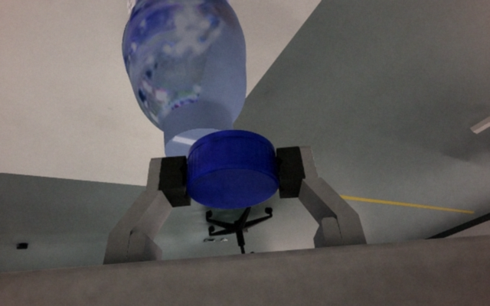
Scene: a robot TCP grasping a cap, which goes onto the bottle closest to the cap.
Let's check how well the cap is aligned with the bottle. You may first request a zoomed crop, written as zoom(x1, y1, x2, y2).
zoom(110, 20, 350, 260)
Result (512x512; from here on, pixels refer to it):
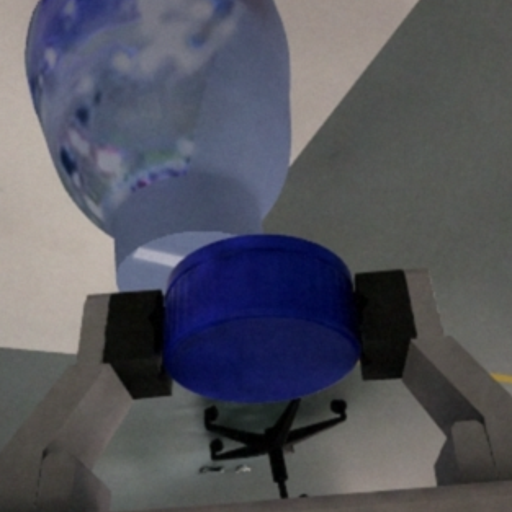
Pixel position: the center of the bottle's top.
(195, 277)
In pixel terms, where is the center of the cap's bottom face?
(260, 291)
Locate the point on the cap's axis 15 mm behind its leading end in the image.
(263, 352)
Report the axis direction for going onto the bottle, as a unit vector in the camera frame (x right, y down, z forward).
[-0.20, -0.82, 0.54]
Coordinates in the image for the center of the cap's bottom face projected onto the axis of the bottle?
(200, 310)
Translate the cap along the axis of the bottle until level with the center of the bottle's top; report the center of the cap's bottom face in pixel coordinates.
(253, 259)
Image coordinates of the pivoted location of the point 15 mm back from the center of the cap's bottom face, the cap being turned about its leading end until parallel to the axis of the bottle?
(273, 352)
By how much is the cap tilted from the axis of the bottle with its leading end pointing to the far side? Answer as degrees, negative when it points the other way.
1
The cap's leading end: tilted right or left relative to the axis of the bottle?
right
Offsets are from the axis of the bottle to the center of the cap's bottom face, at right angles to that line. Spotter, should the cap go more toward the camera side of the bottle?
No
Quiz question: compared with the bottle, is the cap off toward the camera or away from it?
Toward it
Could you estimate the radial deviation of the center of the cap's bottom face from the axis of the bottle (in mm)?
13.9 mm
